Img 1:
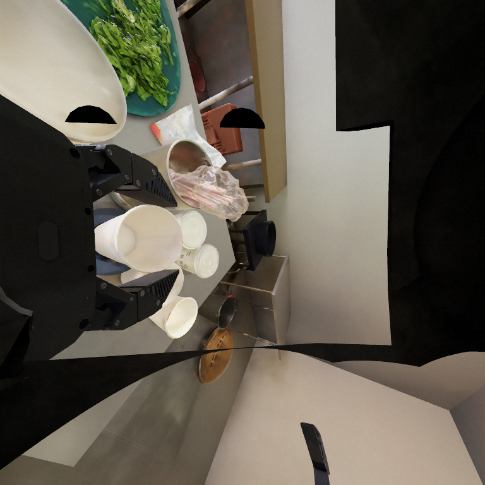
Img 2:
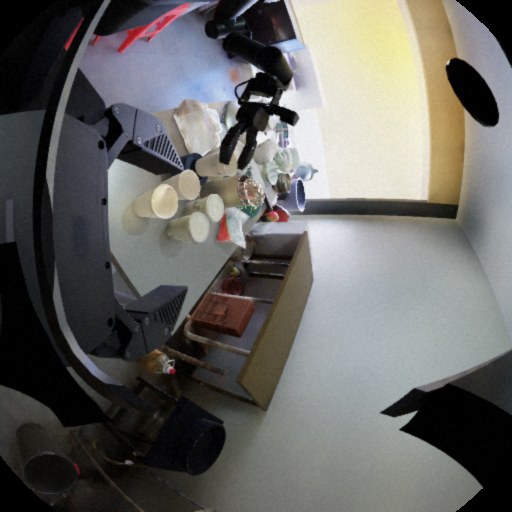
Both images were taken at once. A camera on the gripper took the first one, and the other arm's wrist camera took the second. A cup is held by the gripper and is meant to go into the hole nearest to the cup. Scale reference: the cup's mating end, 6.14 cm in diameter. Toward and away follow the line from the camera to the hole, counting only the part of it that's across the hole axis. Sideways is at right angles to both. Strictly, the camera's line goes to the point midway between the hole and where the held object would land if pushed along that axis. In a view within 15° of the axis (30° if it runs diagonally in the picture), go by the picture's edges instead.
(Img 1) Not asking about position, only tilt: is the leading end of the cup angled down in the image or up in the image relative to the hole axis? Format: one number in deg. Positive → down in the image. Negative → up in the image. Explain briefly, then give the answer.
Leading end at (114, 239)
50 mm back along its center line: (133, 239)
If it were straight, that would be at (133, 241)
The difference has a component of 2.6 px up in the image
At about 0.76 px/mm, that's 2.6 / 0.76 = 3.4 mm
Its back end leans asin(3.4 / 50) = 4° that way, so its leading end points down in the image
Answer: 4
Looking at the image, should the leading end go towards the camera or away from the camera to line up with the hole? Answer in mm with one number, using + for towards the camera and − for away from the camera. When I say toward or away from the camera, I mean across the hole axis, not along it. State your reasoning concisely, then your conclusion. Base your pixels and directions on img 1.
Img 1: leading end at (114, 239), hole at (115, 242)
Img 2: leading end at (200, 167), hole at (197, 169)
Let g be the gap along the axis, d the offset away from img 1's camera, and s the offset downward in img 1
s ≈ -3.5 mm
In img 1 it looks -1.5 mm out along the axis: 0.39 g + 0.92 d + 0.01 s = -1.5
In img 2 it looks 9.8 mm out along the axis: 0.77 g - 0.3 d - 0.57 s = 9.8
Solving: g = 8.2 mm, d = -5.1 mm
Answer: -5.1
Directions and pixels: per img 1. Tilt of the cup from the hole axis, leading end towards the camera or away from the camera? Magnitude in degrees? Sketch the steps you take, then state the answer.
If it were straight, the cup would be seen about 22° from end-on
It's seen about 22° from end-on
Its back end leans 22 - 22 = 0°
Answer: 0°
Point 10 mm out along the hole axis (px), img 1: (118, 242)
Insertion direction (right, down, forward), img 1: [-0.89, -0.07, 0.46]
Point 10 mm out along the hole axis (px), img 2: (200, 168)
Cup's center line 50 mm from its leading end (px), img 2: (215, 164)
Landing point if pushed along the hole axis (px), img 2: (198, 168)
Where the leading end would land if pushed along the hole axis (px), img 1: (111, 239)
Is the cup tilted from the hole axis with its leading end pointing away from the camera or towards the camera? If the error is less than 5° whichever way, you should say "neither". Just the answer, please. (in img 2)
neither
